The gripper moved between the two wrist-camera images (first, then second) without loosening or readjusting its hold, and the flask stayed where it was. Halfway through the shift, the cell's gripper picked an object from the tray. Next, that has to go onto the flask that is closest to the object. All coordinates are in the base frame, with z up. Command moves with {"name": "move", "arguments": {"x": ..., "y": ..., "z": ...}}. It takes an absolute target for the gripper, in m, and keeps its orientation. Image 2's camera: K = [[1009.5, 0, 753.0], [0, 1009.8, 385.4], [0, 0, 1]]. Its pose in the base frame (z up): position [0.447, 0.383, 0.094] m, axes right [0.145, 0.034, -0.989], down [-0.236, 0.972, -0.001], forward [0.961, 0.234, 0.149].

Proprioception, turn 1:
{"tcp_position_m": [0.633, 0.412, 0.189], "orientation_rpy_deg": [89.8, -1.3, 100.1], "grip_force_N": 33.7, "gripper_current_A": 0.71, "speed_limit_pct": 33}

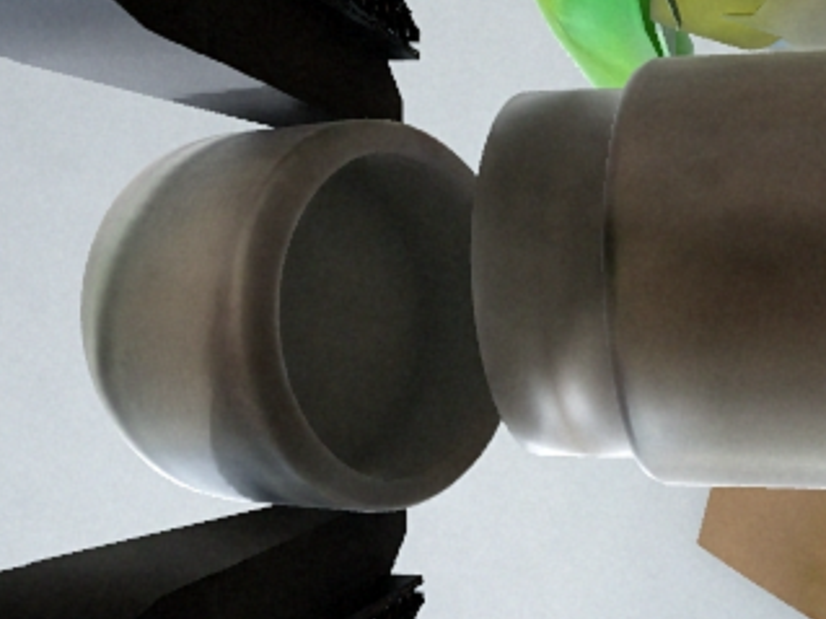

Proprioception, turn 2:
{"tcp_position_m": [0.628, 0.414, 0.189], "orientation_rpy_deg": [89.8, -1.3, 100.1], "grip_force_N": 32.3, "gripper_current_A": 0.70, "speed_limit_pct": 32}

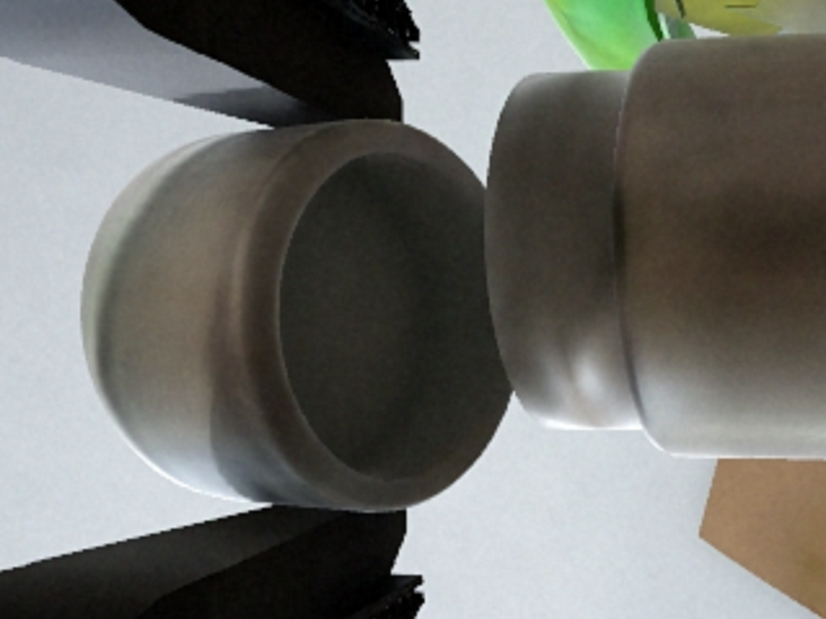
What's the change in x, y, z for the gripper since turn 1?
[-0.005, 0.002, 0.000]
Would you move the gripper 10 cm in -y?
{"name": "move", "arguments": {"x": 0.628, "y": 0.314, "z": 0.189}}
